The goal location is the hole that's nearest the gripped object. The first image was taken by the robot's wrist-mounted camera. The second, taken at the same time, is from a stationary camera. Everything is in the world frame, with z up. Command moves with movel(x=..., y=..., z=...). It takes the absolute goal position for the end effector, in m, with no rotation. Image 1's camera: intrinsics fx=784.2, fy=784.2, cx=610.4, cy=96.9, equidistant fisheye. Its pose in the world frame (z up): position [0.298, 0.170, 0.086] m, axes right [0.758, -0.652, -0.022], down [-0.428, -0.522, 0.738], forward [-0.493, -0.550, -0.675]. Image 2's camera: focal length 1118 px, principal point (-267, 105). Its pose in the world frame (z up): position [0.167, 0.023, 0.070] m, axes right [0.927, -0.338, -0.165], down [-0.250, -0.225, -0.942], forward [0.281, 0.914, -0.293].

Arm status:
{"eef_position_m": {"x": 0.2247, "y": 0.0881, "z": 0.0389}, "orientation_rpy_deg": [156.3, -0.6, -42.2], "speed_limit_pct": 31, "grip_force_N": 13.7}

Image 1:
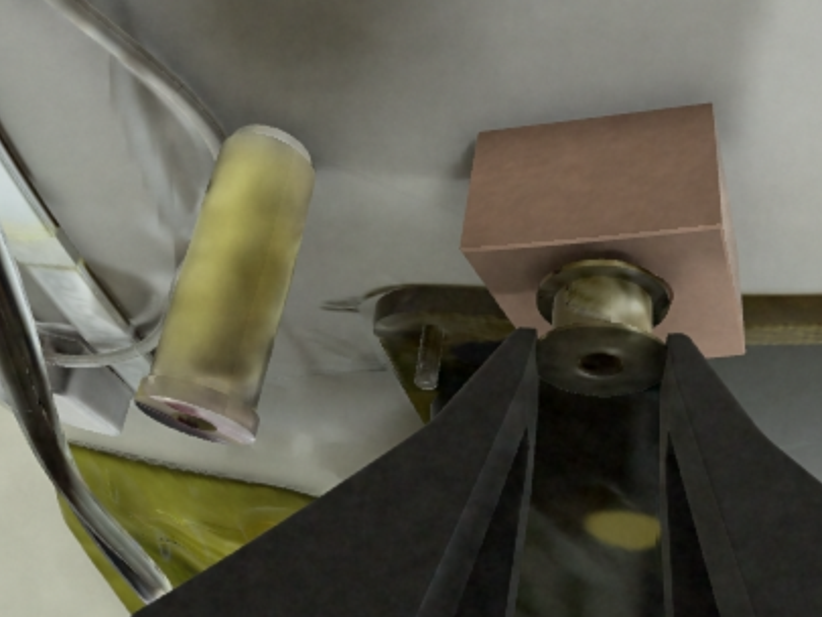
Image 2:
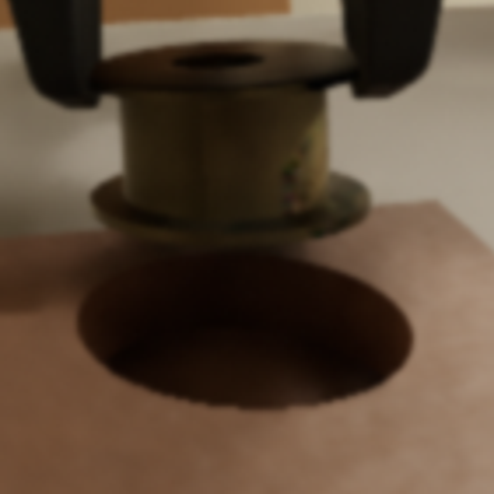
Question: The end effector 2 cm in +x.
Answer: movel(x=0.2447, y=0.0881, z=0.0389)

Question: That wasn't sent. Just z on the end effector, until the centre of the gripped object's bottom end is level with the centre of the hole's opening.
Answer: movel(x=0.2247, y=0.0881, z=0.0336)
